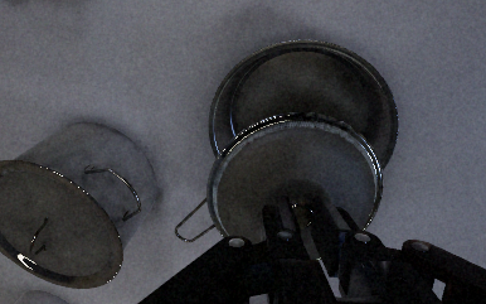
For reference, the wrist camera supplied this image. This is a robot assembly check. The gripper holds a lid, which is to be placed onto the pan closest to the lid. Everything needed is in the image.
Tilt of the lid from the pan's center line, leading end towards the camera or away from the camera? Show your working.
Leading end at (293, 196)
20 mm back along its center line: (299, 217)
If it were straight, that would be at (291, 219)
The difference has a component of 2.9 px towards the camera
At about 1.58 px/mm, that's 2.9 / 1.58 = 1.8 mm
Its back end leans asin(1.8 / 20) = 5° that way, so its leading end points away from the camera
Answer: Away
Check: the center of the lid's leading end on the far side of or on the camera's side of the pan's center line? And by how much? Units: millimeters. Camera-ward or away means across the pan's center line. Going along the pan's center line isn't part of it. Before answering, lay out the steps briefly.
Leading end at (293, 196), pan at (296, 136)
Gap along the axis ≈ 13.2 mm
Pushed straight on, it lands at (294, 183)
Its miss has a component of 46.8 px away from the camera
Scale that way ≈ 1.56 px/mm
Offset = 46.8 / 1.56 = 30.0 mm
Answer: 30.0 mm to the far side
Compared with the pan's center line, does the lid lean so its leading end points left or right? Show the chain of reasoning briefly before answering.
Leading end at (293, 196)
20 mm back along its center line: (299, 217)
If it were straight, that would be at (291, 219)
The difference has a component of 8.2 px right
At about 2.07 px/mm, that's 8.2 / 2.07 = 4.0 mm
Its back end leans asin(4.0 / 20) = 12° that way, so its leading end points left
Answer: Left
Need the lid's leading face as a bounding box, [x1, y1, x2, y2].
[207, 112, 382, 263]
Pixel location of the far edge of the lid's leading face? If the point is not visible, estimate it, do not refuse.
(288, 264)
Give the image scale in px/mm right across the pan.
1.9
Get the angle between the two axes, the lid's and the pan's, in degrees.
13
